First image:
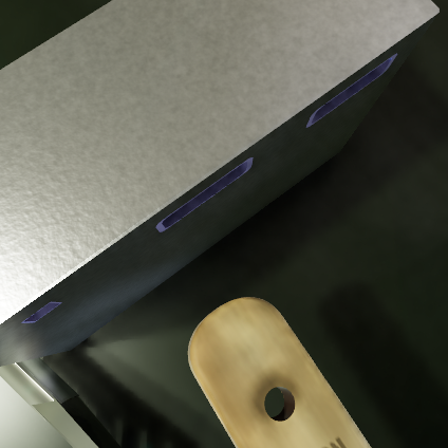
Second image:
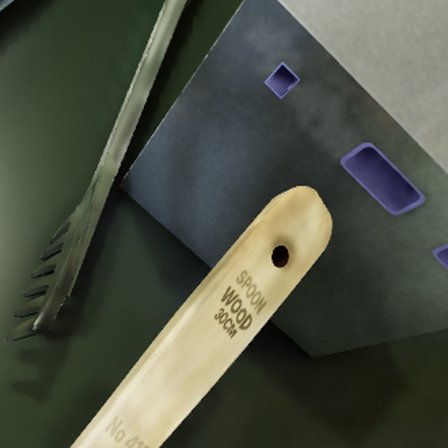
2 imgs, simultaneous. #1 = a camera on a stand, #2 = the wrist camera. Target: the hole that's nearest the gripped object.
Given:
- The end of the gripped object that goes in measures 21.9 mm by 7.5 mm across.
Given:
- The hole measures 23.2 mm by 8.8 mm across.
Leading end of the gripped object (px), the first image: (215, 309)
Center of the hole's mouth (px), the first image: (205, 195)
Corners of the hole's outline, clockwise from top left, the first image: (160, 221), (248, 159), (246, 171), (165, 229)
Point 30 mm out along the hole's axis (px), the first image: (289, 305)
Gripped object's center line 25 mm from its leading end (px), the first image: (284, 417)
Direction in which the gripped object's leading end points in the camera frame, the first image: [-0.55, -0.81, 0.19]
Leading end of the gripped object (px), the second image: (314, 205)
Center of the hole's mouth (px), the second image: (382, 180)
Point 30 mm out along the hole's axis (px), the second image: (326, 257)
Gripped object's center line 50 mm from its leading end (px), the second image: (209, 333)
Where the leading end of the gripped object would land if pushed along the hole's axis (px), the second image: (354, 149)
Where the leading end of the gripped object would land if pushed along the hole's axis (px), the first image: (157, 228)

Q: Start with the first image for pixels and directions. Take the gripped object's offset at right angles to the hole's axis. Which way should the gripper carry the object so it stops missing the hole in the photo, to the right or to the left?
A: It should carry it to the right.

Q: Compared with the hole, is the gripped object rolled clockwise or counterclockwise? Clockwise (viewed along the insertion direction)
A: Clockwise

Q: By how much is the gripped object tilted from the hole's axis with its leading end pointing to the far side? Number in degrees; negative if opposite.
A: -0.7

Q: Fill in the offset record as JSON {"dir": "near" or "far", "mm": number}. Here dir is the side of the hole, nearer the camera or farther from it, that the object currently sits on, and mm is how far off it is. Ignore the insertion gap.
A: {"dir": "near", "mm": 1}

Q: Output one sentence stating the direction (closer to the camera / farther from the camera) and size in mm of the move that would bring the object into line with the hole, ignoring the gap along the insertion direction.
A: Move it 1 mm farther from the camera.

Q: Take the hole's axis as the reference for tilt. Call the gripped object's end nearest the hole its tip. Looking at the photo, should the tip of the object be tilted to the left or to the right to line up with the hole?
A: To the left.

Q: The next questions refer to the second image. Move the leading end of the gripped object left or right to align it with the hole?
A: Right

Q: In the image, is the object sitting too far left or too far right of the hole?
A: Left
